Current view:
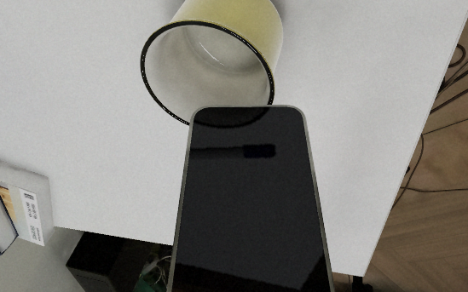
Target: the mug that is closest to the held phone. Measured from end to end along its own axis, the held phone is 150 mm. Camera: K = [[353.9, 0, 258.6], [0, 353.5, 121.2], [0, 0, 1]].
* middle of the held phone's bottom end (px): (248, 108)
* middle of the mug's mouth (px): (205, 84)
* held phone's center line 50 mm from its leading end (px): (249, 169)
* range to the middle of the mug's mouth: 25.1 cm
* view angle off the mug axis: 42.3°
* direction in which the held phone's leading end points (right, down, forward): [-0.03, -0.73, 0.68]
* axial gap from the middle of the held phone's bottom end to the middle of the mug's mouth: 12.5 mm
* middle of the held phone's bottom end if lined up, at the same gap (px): (200, 95)
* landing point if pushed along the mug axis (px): (251, 96)
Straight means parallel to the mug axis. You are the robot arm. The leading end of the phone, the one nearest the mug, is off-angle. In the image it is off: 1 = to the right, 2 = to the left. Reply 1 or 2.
2
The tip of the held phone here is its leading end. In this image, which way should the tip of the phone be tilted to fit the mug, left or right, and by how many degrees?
Right, 12.8 degrees
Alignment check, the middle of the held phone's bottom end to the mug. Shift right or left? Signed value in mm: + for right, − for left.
-33.0
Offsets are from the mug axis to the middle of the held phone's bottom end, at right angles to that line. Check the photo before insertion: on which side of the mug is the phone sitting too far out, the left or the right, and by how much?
The right, 33.0 mm
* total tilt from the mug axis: 12.8°
